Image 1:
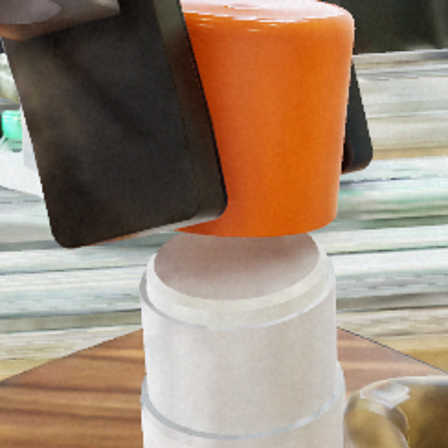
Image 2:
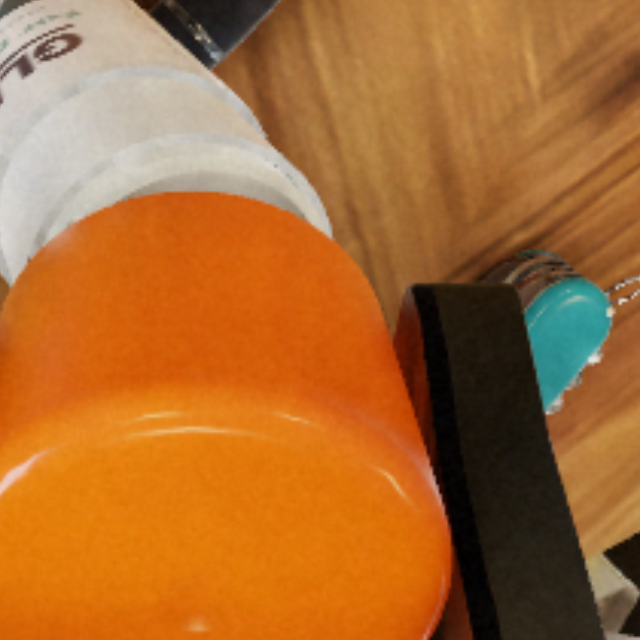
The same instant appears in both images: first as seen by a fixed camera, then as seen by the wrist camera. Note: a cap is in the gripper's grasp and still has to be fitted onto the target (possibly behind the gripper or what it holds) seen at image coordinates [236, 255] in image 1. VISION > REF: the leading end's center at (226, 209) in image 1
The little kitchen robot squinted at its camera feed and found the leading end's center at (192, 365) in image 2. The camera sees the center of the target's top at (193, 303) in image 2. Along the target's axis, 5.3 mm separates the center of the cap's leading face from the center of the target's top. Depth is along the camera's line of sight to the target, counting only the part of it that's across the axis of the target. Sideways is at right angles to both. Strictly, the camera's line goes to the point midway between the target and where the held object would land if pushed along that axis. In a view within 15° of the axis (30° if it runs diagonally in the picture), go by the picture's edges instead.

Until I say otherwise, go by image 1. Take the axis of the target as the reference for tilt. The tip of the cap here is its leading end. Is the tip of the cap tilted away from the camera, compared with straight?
No

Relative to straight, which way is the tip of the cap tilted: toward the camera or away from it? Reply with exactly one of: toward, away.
toward

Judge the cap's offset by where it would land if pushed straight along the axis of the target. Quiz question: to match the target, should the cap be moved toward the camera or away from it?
Toward it
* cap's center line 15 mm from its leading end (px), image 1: (234, 89)
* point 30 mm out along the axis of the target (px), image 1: (222, 28)
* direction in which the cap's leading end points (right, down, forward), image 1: [-0.06, 0.94, 0.33]
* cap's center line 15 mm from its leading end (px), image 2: (200, 494)
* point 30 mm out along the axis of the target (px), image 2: (358, 546)
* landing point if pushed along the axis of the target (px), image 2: (171, 331)
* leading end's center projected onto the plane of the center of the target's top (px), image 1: (228, 246)

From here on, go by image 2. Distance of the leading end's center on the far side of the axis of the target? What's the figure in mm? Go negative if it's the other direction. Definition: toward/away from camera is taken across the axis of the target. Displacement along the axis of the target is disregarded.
+1

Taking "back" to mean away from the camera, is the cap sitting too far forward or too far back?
too far back
